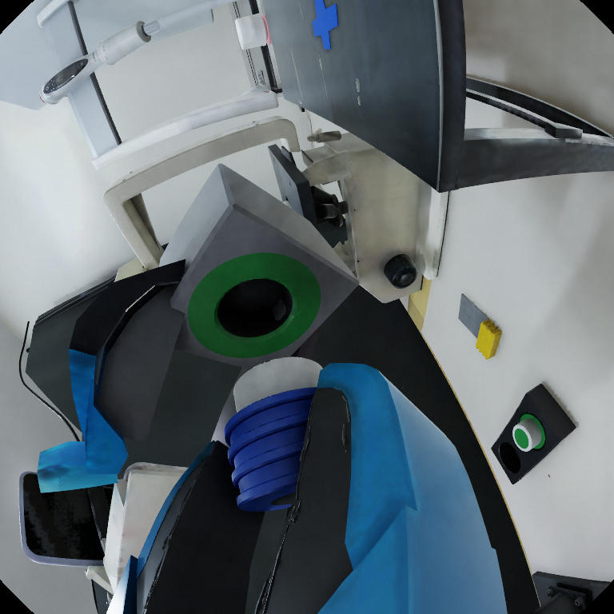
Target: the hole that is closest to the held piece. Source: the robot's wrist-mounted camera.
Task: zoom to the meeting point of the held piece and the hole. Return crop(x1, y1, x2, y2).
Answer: crop(150, 200, 400, 450)
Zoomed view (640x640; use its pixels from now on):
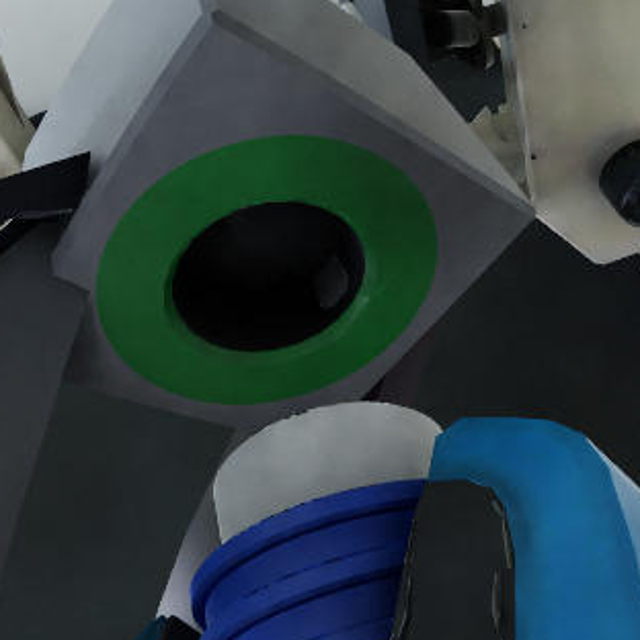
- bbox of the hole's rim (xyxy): [167, 203, 371, 362]
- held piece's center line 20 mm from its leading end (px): (369, 605)
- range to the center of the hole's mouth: 12.0 cm
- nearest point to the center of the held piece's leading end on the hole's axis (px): (331, 463)
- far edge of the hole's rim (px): (293, 356)
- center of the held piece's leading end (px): (331, 472)
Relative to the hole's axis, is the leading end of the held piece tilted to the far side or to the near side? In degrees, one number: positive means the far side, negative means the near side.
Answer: -1
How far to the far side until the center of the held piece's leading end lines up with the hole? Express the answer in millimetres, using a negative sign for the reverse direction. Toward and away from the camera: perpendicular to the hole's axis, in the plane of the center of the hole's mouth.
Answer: -2.0
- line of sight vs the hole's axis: 43°
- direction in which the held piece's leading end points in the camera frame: [-0.28, -0.66, 0.70]
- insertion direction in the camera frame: [-0.34, -0.63, 0.70]
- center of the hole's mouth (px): (271, 289)
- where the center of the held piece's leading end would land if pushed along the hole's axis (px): (272, 298)
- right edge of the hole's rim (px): (370, 257)
